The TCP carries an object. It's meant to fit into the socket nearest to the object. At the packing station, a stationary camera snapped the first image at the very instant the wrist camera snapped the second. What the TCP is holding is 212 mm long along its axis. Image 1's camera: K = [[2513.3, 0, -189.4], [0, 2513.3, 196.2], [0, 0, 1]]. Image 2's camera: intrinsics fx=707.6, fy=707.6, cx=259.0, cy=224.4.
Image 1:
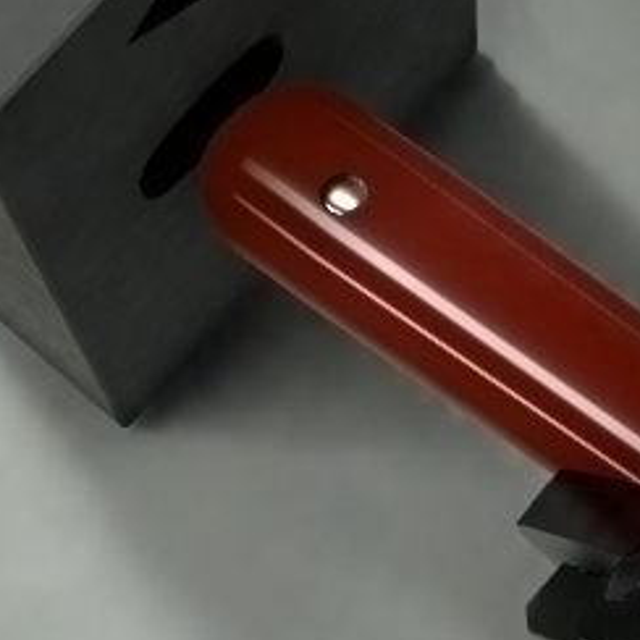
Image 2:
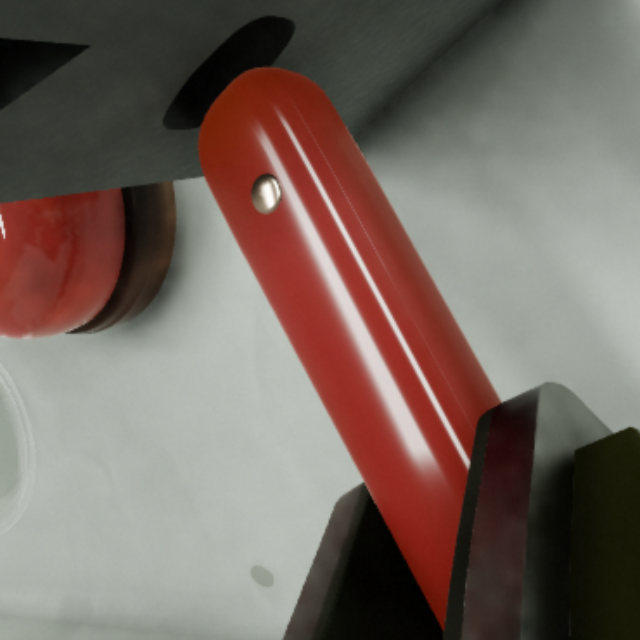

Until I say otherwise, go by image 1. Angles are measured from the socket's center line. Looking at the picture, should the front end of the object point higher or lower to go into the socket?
higher

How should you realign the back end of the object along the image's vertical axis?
Tilt it down

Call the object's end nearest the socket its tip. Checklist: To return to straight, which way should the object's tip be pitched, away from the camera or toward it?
The tip should be pitched 9° toward the camera.
